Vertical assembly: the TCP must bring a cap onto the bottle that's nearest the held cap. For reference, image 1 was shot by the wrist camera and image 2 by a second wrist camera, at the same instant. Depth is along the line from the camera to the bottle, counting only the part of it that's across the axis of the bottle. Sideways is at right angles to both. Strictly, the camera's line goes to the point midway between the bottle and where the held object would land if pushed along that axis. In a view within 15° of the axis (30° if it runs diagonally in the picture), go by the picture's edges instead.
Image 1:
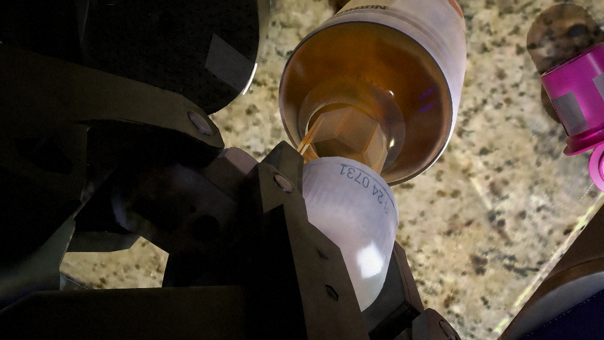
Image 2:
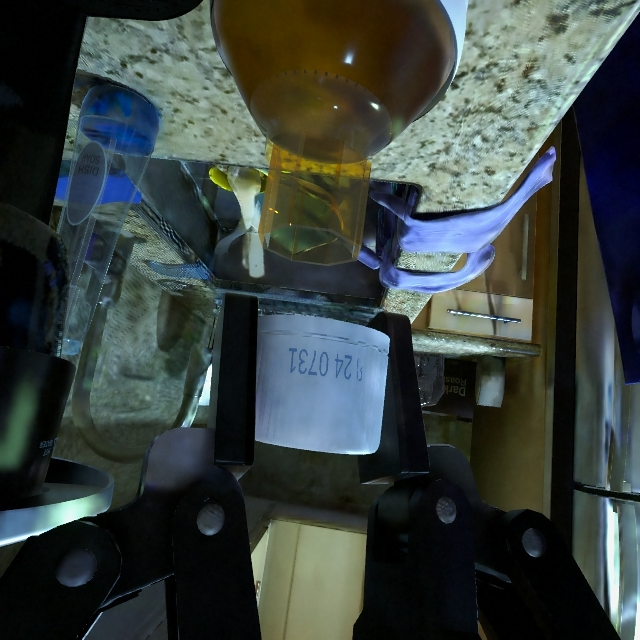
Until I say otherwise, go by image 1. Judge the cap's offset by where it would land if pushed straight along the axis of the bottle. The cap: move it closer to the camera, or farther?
Farther

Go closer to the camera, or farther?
Farther.

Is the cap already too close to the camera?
Yes

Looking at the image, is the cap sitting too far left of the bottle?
No
